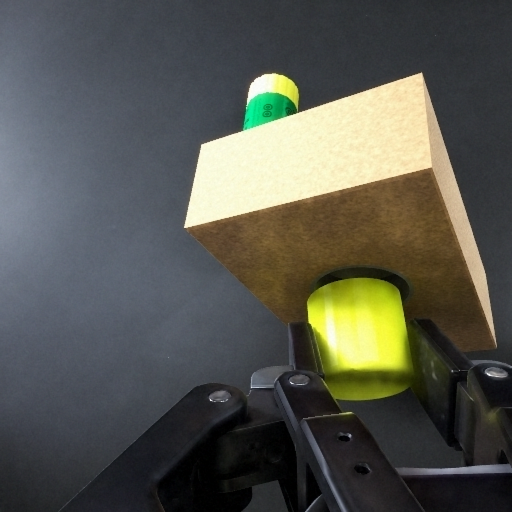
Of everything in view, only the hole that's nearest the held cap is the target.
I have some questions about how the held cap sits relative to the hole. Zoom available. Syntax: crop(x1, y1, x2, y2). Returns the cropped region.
crop(260, 200, 460, 400)
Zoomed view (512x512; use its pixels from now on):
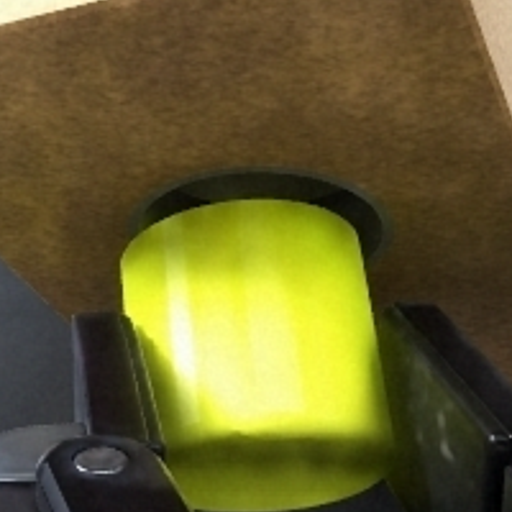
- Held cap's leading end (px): (238, 256)
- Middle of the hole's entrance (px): (258, 234)
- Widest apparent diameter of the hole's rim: 244 px
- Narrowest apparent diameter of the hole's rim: 115 px
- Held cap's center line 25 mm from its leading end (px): (262, 441)
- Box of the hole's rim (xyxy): [139, 172, 383, 287]
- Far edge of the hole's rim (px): (258, 287)
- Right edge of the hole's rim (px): (382, 235)
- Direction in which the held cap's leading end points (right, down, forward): [-0.02, -0.84, 0.54]
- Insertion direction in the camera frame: [0.10, -0.84, 0.53]
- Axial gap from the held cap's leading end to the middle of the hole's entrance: 4 mm
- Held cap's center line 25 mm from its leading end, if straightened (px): (238, 441)
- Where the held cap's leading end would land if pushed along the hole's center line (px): (238, 227)

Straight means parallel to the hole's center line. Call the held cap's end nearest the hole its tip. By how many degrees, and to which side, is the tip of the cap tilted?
6.6° to the left

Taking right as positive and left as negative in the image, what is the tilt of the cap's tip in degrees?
-6.6°
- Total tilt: 6.6°
